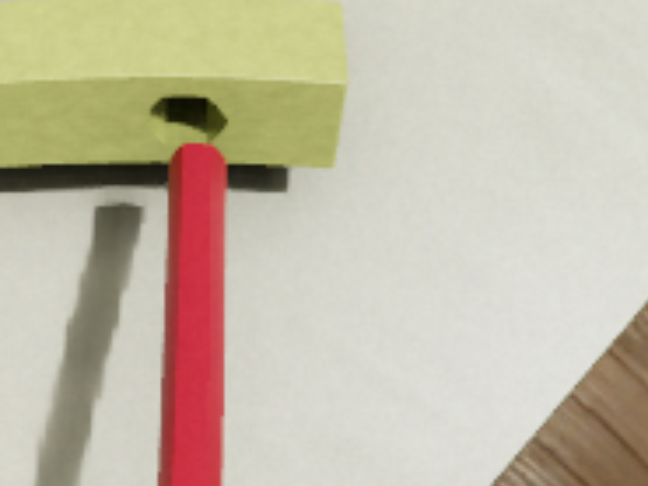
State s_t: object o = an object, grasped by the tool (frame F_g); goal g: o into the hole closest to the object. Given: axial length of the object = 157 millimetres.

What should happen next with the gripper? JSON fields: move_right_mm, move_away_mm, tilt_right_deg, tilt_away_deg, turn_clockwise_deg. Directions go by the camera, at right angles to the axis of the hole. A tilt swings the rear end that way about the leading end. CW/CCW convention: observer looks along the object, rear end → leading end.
{"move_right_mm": -2.1, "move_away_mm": 1.7, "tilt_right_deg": 0, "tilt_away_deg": 2, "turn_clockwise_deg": 0}
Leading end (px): (197, 159)
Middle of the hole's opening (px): (185, 121)
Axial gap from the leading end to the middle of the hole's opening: 10 mm
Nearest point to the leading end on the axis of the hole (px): (184, 165)
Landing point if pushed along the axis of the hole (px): (198, 115)
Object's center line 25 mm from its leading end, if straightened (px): (195, 281)
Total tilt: 2°
